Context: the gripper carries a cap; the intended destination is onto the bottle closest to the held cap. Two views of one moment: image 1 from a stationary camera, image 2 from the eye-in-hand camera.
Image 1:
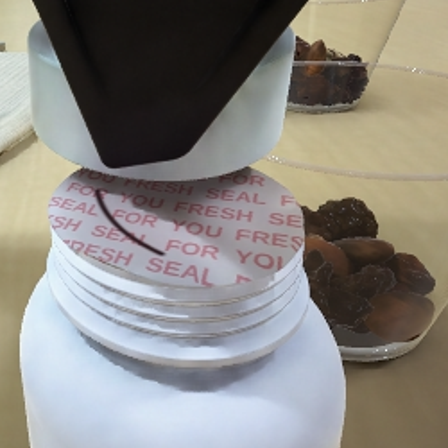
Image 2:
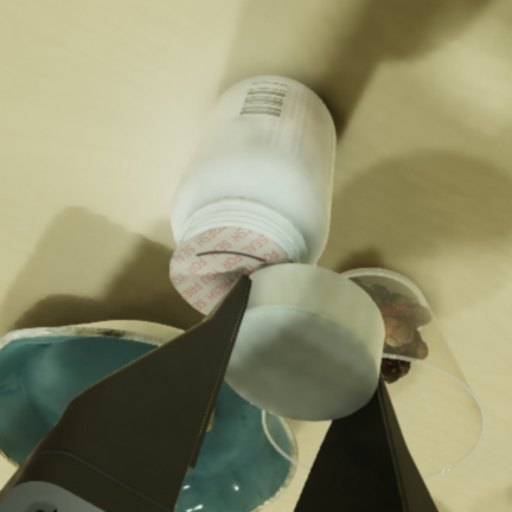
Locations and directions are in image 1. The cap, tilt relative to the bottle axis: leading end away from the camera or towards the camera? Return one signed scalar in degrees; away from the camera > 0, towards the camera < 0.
6
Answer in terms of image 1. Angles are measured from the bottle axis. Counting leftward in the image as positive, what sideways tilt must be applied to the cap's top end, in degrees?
3°
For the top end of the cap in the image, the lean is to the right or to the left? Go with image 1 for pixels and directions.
right
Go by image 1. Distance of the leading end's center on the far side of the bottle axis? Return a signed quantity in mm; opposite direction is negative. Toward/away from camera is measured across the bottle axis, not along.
22
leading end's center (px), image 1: [149, 113]
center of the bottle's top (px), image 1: [172, 200]
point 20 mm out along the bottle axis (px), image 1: [172, 74]
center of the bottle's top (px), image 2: [235, 281]
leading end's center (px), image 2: [305, 324]
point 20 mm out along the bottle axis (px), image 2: [222, 333]
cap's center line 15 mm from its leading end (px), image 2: [294, 364]
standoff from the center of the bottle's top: 5 mm
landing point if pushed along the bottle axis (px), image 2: [307, 311]
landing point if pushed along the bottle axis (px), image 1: [149, 139]
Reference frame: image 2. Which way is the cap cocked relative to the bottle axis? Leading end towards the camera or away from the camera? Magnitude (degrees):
0 degrees
